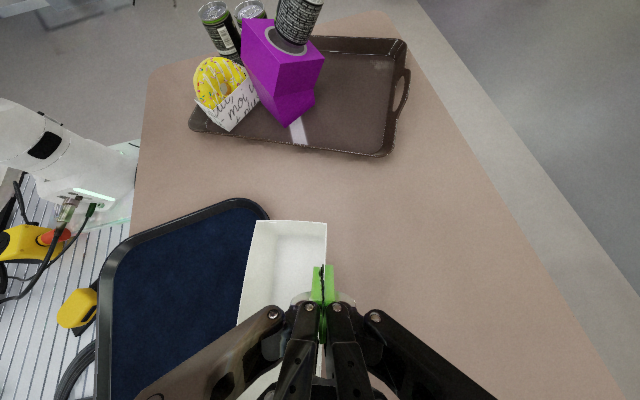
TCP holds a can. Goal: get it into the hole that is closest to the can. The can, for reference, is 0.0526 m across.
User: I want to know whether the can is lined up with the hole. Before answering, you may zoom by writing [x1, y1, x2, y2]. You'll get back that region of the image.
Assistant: [240, 0, 340, 100]
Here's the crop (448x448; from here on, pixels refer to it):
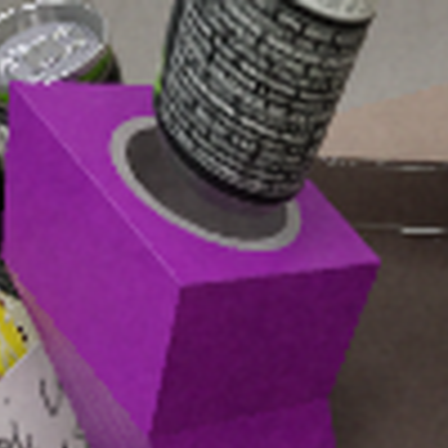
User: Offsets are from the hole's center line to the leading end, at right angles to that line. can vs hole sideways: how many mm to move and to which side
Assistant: 3.0 mm, left
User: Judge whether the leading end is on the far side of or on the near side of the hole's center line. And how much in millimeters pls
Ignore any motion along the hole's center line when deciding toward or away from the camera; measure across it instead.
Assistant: Hard to tell from this view: somewhere between 6.0 mm to the near side and 6.0 mm to the far side. A closer look or another angle would help.
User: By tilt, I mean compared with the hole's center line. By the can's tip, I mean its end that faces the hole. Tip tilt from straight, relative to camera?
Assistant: 5.9° away from the camera.
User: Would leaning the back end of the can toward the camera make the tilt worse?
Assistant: Yes
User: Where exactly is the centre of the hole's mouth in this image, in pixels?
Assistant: (209, 182)
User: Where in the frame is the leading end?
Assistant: (222, 165)
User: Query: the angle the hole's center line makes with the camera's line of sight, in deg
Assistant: 64.0°
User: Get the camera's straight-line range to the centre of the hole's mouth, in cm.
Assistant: 38.8 cm
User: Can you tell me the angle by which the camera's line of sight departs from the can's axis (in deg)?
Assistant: 59.2°
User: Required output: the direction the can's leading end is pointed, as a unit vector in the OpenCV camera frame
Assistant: [-0.45, 0.30, 0.84]
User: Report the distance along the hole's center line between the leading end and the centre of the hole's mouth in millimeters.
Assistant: 5.8 mm
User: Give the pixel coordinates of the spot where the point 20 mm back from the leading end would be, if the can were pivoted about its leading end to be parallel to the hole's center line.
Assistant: (238, 95)
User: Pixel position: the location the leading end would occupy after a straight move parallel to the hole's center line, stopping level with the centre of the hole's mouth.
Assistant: (218, 183)
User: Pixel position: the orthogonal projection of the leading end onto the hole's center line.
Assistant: (213, 163)
